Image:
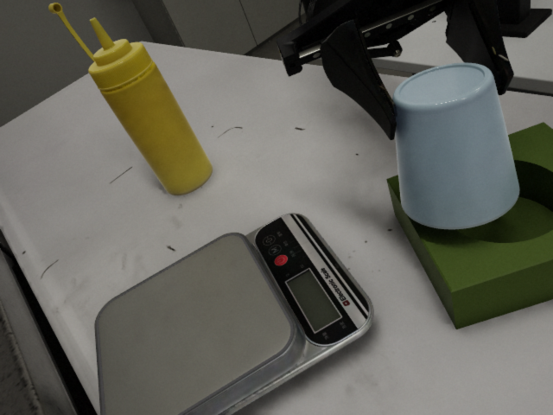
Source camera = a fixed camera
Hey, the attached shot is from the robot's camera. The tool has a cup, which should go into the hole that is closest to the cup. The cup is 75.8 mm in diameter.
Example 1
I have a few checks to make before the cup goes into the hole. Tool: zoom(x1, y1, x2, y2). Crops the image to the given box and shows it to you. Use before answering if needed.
zoom(213, 30, 553, 370)
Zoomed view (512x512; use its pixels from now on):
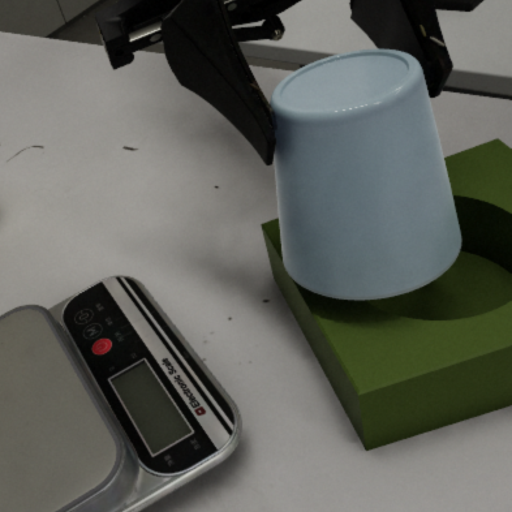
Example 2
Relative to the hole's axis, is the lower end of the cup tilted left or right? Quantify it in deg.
right, 2°
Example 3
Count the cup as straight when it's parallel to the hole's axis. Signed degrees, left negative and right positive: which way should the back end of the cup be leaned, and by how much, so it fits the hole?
+2°
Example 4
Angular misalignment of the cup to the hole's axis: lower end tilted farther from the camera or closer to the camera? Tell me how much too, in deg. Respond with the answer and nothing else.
closer, 6°
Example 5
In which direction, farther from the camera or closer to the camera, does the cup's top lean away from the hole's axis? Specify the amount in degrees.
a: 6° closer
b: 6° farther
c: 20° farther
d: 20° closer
b
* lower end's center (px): [367, 245]
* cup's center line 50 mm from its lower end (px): [352, 149]
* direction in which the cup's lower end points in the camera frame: [0.34, 0.77, 0.53]
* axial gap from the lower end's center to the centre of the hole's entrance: 12.7 mm
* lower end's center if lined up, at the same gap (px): [431, 231]
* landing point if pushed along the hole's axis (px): [369, 265]
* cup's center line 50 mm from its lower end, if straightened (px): [358, 156]
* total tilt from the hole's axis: 7°
